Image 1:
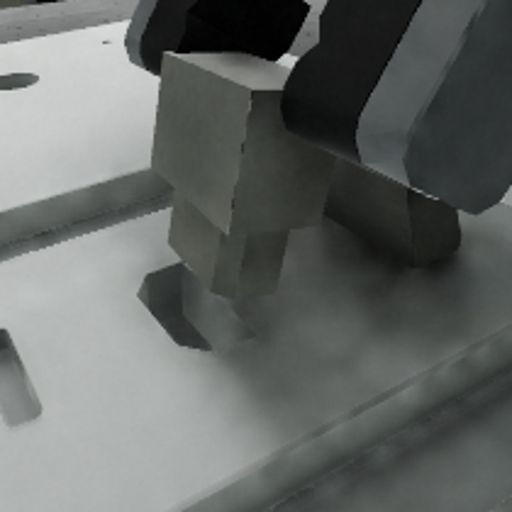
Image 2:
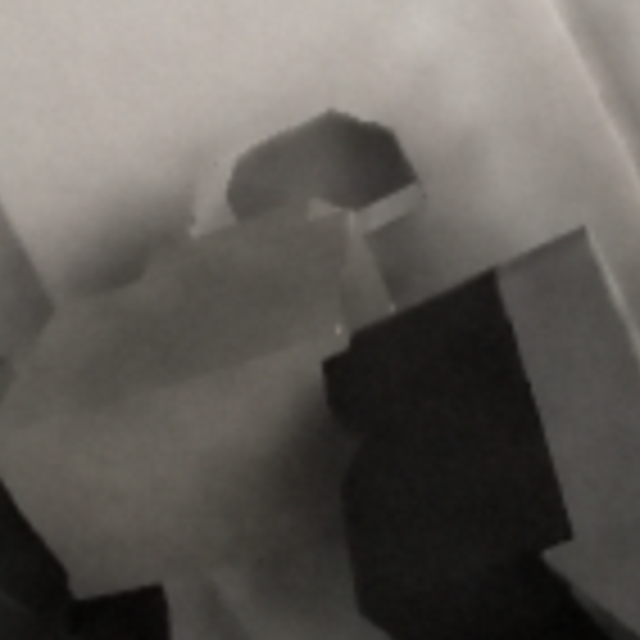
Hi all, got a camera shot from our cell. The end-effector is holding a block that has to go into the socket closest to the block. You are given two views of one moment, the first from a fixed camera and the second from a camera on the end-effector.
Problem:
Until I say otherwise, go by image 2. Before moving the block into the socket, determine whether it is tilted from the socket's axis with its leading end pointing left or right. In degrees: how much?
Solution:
7.0° left
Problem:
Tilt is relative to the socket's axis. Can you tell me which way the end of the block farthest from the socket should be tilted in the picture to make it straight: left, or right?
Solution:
Left
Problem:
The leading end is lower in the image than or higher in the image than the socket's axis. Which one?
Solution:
Lower
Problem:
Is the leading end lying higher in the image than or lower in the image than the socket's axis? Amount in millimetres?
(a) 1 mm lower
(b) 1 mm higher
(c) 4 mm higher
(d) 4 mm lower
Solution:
d
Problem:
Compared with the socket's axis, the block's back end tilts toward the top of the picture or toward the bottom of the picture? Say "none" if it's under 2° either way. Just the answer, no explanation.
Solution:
Down
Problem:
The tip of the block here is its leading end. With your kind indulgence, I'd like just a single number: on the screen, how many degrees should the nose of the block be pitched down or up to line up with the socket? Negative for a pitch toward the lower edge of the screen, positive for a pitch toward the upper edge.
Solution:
-8.1°
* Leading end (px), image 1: x=214, y=262
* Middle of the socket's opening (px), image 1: x=186, y=305
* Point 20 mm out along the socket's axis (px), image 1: x=185, y=185
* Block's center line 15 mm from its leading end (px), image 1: x=232, y=158
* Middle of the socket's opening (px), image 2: x=296, y=196
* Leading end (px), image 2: x=253, y=271
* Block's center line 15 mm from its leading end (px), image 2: x=225, y=375
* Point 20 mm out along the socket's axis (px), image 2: x=234, y=270
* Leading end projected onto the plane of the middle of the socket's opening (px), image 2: x=278, y=239
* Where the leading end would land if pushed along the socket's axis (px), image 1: x=213, y=312
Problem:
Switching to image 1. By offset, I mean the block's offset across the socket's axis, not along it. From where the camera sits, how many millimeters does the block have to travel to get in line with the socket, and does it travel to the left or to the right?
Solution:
4 mm, to the left
